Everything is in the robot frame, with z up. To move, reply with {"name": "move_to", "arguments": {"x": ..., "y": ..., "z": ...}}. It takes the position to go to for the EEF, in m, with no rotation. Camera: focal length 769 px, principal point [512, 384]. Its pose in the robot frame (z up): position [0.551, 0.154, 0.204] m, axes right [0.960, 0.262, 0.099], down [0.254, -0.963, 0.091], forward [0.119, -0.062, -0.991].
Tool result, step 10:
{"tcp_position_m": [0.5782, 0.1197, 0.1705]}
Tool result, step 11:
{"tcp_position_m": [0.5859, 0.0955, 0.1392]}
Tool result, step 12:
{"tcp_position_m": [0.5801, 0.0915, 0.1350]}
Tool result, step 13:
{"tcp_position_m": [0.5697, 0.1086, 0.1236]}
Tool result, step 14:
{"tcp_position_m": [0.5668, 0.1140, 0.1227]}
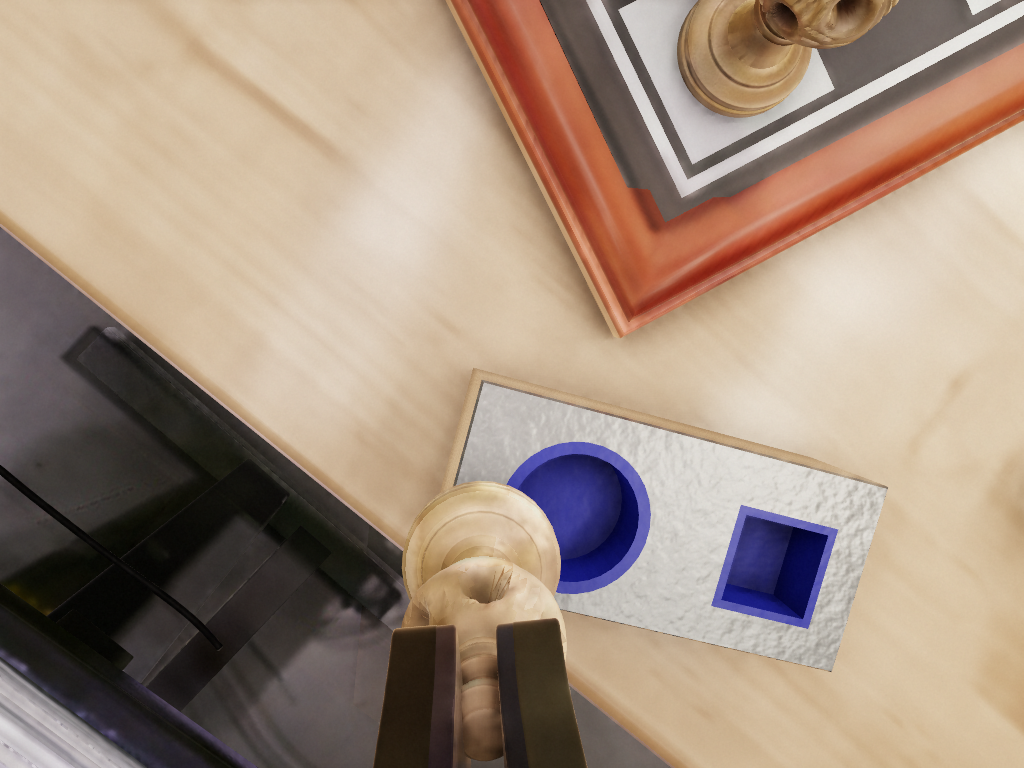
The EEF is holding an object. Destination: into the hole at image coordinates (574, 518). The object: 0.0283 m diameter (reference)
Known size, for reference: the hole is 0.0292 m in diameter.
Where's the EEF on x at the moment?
0.5668

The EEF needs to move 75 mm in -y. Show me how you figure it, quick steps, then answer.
Now at [0.5668, 0.1140, 0.1227]
Move by [0.0000, -0.0750, 0.0000]
x: 0.5668 + 0.0000 = 0.5668
y: 0.1140 - 0.0750 = 0.0390
z: 0.1227 + 0.0000 = 0.1227
=> {"name": "move_to", "arguments": {"x": 0.5668, "y": 0.0390, "z": 0.1227}}

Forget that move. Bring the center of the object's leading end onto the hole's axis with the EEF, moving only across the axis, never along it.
{"name": "move_to", "arguments": {"x": 0.5888, "y": 0.1191, "z": 0.1227}}
